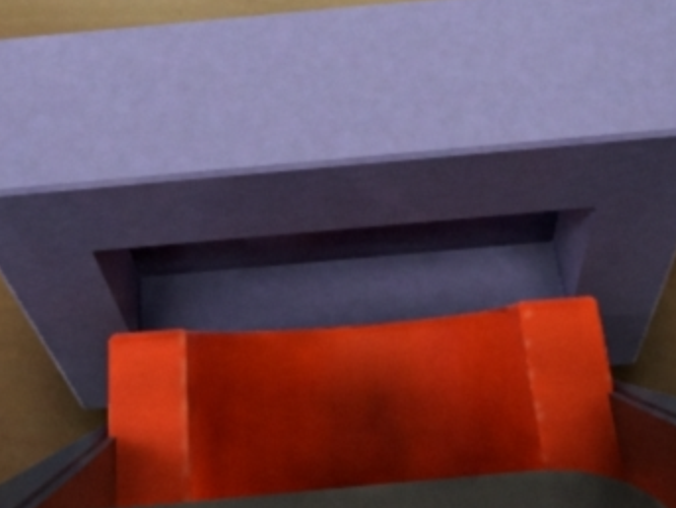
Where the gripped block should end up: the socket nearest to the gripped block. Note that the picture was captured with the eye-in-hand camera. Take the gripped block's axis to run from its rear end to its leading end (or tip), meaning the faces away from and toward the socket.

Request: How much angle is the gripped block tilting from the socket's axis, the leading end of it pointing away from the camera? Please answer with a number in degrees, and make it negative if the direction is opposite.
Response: -17

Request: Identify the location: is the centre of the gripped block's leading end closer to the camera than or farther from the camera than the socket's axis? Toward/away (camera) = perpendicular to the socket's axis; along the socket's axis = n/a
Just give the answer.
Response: closer

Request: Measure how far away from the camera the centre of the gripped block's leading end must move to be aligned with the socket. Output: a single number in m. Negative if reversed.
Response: +0.0021

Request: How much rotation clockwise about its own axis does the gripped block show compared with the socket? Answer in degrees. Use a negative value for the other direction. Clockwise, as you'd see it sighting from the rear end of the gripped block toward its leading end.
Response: +1

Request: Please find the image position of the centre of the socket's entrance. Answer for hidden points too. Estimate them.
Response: [347, 284]

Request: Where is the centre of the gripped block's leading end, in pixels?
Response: [350, 322]

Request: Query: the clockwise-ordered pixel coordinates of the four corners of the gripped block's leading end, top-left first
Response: [108, 331], [596, 294], [555, 315], [143, 346]

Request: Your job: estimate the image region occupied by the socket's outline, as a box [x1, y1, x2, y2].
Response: [91, 206, 596, 350]

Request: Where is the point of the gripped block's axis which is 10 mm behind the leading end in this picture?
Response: [357, 406]

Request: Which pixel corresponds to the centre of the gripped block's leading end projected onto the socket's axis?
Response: [352, 329]

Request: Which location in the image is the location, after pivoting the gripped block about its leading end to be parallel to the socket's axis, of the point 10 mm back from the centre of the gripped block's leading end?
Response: [357, 402]

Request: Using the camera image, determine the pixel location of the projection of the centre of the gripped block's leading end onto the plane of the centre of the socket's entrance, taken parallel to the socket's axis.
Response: [345, 278]
